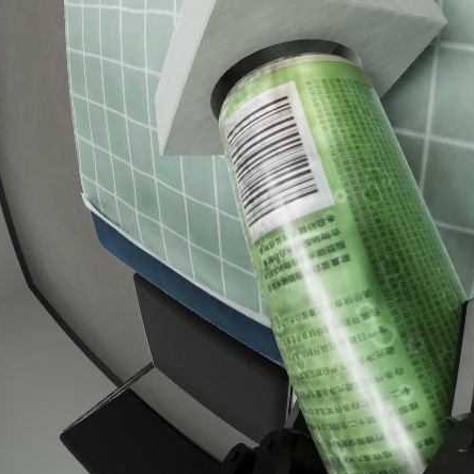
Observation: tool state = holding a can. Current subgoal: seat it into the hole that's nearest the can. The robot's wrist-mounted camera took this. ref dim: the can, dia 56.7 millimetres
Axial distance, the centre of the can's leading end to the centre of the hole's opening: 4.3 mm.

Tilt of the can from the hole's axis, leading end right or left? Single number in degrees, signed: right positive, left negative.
-0.3
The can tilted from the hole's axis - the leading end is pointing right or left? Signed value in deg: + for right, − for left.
-0.3
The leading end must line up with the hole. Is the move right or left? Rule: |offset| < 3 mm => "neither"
neither
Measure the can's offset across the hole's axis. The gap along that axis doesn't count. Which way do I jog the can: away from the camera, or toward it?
away
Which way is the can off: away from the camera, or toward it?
toward
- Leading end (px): (293, 98)
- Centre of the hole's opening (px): (288, 93)
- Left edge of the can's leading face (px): (224, 119)
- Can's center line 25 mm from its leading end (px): (312, 158)
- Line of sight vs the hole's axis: 57.0°
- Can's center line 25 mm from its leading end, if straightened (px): (312, 158)
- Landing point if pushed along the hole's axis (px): (290, 88)
